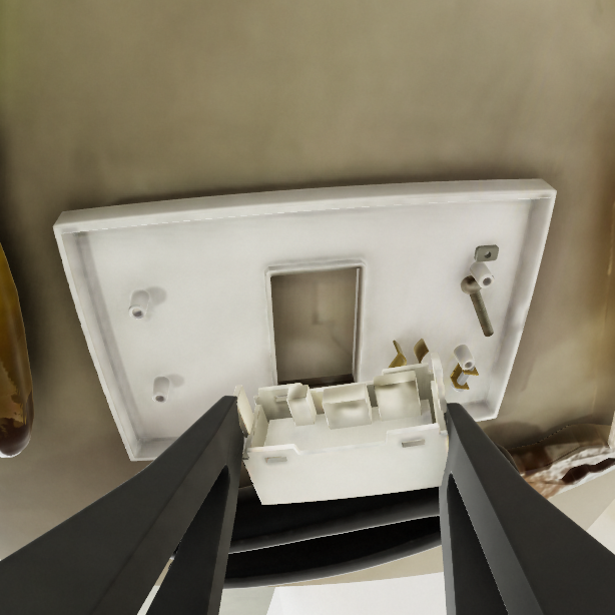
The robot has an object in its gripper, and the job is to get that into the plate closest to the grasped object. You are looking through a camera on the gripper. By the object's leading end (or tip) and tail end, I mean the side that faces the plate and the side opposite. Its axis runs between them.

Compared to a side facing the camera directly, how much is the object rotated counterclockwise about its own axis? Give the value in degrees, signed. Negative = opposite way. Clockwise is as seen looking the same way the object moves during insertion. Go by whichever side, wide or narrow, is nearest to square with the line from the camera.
14
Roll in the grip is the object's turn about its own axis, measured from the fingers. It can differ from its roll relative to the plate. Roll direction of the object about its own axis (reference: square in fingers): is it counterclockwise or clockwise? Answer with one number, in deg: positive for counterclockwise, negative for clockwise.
12
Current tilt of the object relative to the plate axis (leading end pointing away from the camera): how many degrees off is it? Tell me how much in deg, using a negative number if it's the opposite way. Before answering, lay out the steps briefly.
Leading end at (348, 407)
10 mm back along its center line: (347, 436)
If it were straight, that would be at (357, 440)
The difference has a component of 5.0 px toward the camera
At about 2.77 px/mm, that's 5.0 / 2.77 = 1.8 mm
Its tail end leans asin(1.8 / 10) = 10° that way, so its leading end points away from the camera
=> 10
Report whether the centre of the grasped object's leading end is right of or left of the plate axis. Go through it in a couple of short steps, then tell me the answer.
Leading end at (348, 407), plate at (319, 347)
Gap along the axis ≈ 23.2 mm
Pushed straight in, it lands at (332, 344)
Its miss has a component of 13.3 px right
Scale that way ≈ 3.75 px/mm
Offset = 13.3 / 3.75 = 3.5 mm
=> right
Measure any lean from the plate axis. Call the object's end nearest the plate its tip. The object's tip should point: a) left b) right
a
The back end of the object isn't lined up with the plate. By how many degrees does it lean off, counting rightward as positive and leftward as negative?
-11°
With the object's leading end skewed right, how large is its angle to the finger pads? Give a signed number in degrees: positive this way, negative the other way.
0
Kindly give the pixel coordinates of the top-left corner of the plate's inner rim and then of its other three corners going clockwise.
(58, 233), (550, 198), (494, 415), (134, 458)
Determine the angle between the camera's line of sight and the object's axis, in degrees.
39°
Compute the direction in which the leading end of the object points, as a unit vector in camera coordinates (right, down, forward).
[0.06, -0.42, 0.91]
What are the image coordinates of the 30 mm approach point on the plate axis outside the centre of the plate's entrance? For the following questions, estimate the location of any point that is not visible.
(338, 432)
